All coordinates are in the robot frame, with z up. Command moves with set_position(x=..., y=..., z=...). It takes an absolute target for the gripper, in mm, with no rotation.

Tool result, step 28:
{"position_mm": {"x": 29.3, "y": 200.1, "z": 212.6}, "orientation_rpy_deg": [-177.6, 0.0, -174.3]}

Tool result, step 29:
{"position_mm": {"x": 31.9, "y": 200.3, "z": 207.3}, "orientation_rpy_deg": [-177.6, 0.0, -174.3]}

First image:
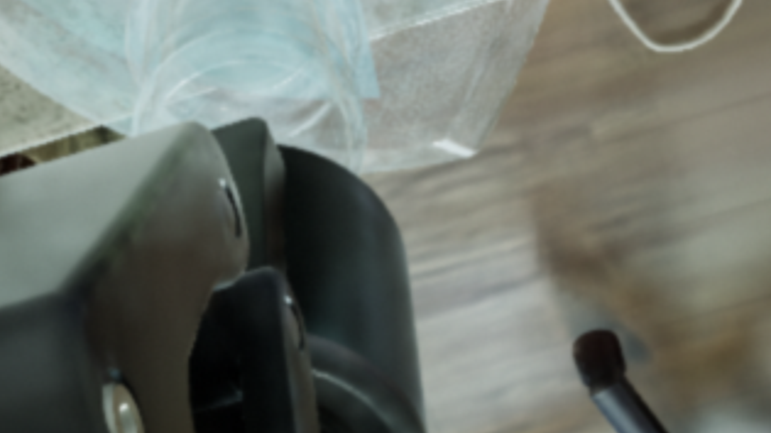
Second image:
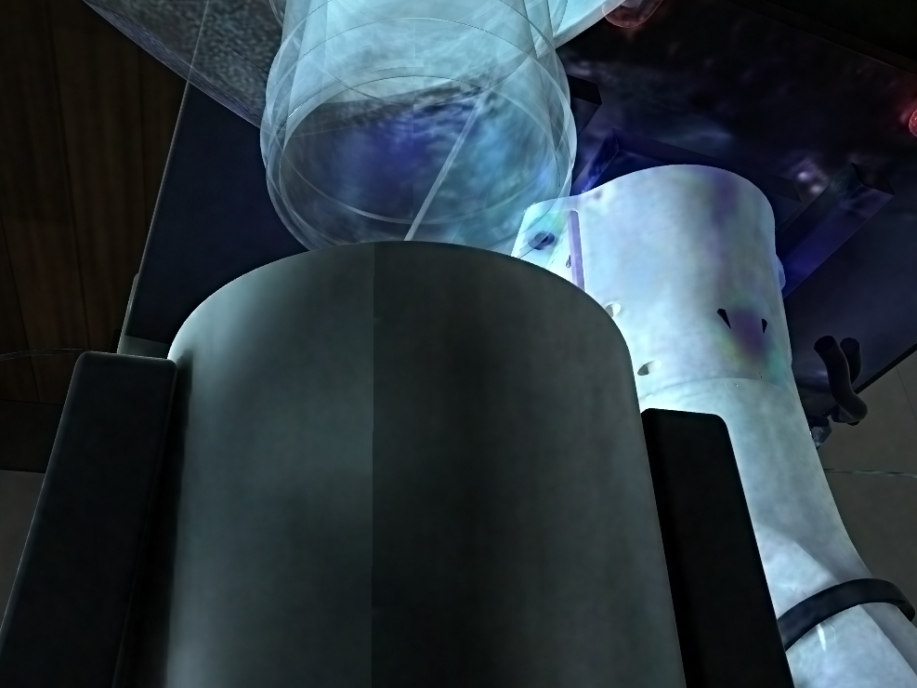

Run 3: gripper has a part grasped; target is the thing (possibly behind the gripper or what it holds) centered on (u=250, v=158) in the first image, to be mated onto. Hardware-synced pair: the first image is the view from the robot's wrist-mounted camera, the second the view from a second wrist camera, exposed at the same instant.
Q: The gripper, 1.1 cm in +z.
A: set_position(x=31.9, y=200.3, z=218.3)
